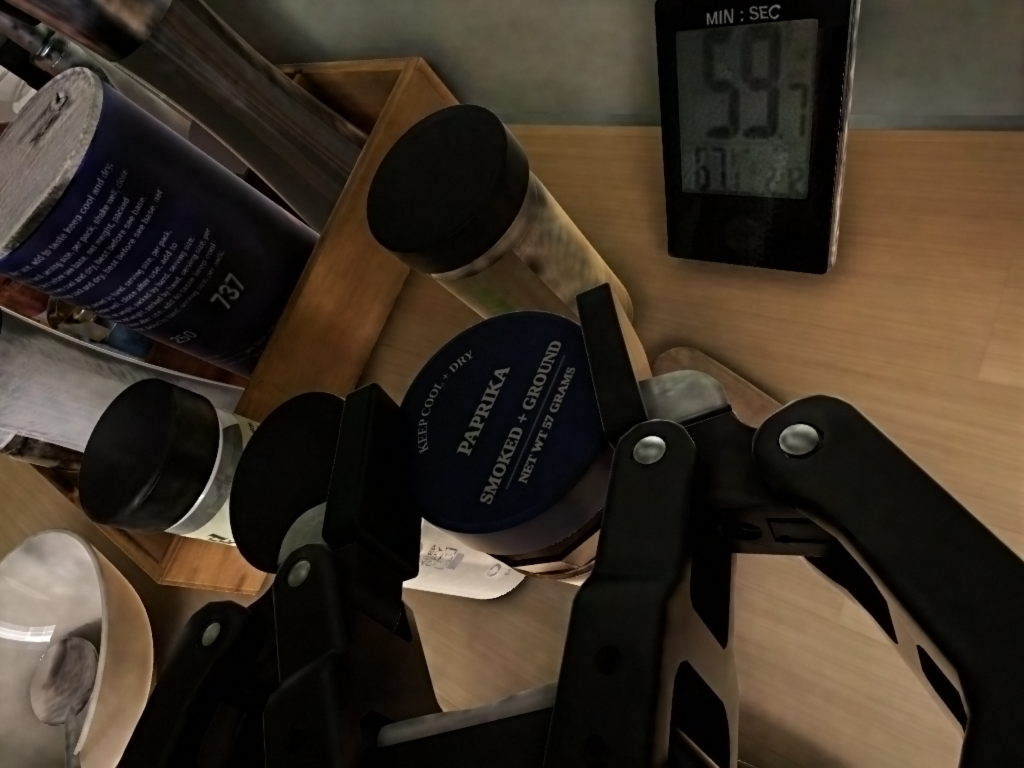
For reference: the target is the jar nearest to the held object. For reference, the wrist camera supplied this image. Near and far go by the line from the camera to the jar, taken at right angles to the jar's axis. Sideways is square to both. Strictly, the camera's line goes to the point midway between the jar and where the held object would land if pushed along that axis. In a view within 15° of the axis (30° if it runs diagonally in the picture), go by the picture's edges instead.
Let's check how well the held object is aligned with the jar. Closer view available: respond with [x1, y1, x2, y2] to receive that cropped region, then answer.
[260, 250, 640, 630]
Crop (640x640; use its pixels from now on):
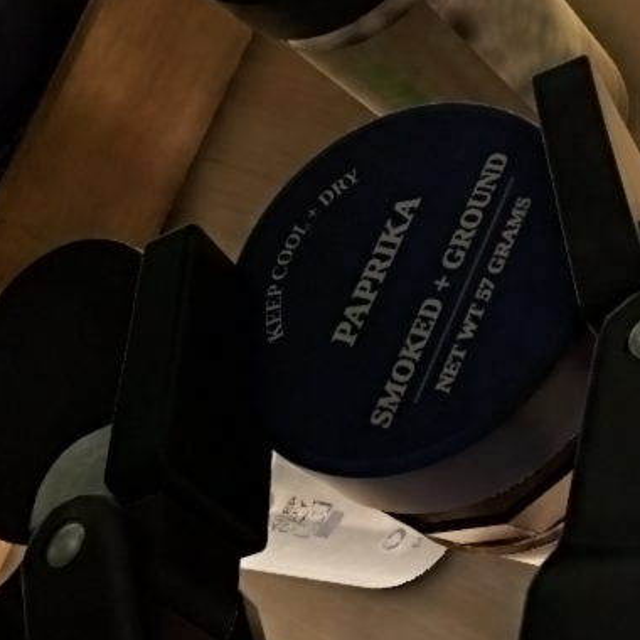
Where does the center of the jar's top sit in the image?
(456, 361)
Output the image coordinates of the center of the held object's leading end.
(440, 319)
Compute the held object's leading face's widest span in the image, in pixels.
395 px
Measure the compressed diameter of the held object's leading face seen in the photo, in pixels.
318 px
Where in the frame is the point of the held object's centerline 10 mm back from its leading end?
(405, 285)
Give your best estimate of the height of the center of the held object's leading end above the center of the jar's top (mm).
6 mm
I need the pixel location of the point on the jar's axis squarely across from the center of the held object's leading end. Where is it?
(435, 350)
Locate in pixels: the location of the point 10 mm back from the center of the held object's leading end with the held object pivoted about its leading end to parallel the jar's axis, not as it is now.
(400, 297)
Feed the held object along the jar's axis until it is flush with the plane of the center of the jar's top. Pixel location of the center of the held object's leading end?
(462, 332)
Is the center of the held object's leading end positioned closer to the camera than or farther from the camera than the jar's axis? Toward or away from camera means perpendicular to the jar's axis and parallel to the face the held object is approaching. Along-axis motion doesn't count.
Farther
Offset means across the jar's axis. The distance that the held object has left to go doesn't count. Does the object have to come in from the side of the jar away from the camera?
Yes
